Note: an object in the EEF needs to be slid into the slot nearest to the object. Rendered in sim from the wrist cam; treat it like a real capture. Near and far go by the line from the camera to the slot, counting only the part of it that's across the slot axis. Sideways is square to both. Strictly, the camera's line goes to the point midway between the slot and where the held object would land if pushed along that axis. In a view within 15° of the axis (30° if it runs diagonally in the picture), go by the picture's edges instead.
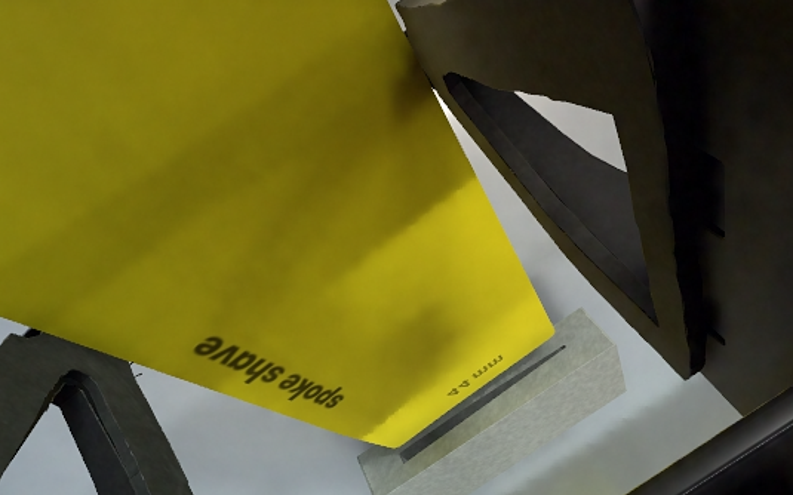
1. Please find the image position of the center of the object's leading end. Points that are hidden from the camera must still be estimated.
(474, 391)

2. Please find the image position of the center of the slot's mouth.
(481, 400)

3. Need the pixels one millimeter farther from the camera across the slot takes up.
2.2

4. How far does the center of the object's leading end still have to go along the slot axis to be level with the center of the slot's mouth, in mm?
8.6 mm

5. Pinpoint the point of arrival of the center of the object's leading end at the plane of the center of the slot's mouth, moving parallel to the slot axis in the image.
(481, 401)

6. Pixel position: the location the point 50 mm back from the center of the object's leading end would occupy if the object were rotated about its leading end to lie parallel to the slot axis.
(421, 321)

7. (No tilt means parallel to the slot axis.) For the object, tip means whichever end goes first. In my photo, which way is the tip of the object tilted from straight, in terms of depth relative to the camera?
Away from the camera

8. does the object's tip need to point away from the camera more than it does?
no

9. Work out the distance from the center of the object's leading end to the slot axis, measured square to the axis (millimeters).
0.2 mm
